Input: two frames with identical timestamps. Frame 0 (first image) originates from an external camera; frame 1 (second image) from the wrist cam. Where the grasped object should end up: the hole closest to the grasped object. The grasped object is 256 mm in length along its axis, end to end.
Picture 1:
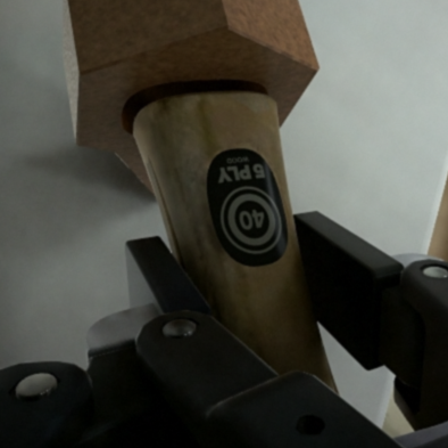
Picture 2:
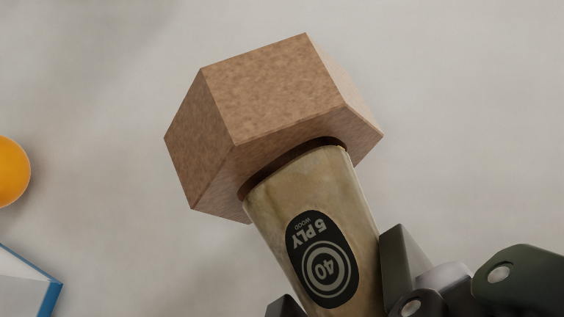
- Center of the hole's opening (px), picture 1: (197, 108)
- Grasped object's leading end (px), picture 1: (205, 113)
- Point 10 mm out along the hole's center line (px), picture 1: (205, 145)
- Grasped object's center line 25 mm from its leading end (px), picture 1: (226, 210)
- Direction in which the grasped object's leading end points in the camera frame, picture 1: [-0.25, -0.92, 0.30]
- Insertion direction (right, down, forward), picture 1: [-0.26, -0.91, 0.32]
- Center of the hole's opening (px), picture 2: (291, 172)
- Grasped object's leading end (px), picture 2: (293, 176)
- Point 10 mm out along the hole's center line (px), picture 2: (304, 200)
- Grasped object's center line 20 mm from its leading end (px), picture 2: (322, 236)
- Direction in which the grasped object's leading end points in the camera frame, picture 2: [-0.40, -0.82, 0.41]
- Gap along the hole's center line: 3.0 mm
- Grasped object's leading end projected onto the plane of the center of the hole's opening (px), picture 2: (289, 168)
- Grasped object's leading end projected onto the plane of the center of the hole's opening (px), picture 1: (203, 102)

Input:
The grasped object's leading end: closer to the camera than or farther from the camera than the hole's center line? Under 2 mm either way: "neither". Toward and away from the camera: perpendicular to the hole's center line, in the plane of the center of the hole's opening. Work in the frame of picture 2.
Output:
Closer

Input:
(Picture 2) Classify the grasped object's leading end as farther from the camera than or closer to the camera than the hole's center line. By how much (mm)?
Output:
3.1 mm closer

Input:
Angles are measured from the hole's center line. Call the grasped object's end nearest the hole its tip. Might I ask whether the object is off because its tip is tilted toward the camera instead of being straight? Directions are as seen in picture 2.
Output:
Yes

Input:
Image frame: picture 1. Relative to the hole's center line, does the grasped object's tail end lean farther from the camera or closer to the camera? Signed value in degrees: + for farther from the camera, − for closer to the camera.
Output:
1.2

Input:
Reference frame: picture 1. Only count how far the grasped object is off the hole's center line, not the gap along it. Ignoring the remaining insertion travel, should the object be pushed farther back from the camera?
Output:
Yes.
